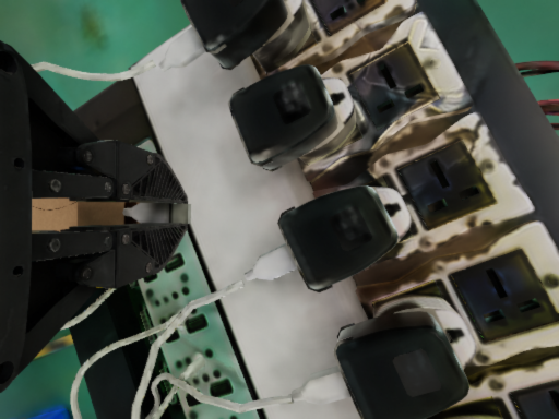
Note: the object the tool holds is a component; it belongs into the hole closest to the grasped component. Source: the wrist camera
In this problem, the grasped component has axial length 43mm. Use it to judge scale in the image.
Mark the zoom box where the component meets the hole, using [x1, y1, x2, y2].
[80, 140, 230, 290]
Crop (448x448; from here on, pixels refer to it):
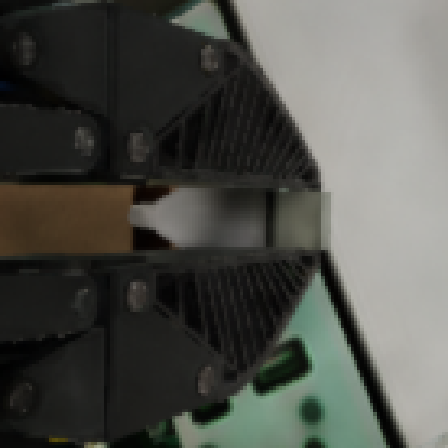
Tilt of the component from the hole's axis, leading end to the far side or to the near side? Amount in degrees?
near side, 6°
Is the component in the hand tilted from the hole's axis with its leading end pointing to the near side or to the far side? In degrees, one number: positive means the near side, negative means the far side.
6
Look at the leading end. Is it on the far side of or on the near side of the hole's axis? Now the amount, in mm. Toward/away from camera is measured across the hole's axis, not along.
near side, 9 mm
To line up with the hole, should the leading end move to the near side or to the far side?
far side
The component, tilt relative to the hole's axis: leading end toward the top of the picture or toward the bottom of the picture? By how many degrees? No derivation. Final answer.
up, 1°
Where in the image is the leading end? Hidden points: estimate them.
[135, 215]
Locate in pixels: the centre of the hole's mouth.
[152, 223]
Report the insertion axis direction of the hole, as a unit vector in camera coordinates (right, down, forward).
[-0.97, -0.01, 0.24]
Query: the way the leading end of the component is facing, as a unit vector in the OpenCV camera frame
[-0.99, -0.02, 0.14]
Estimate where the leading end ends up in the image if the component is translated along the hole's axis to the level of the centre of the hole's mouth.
[121, 215]
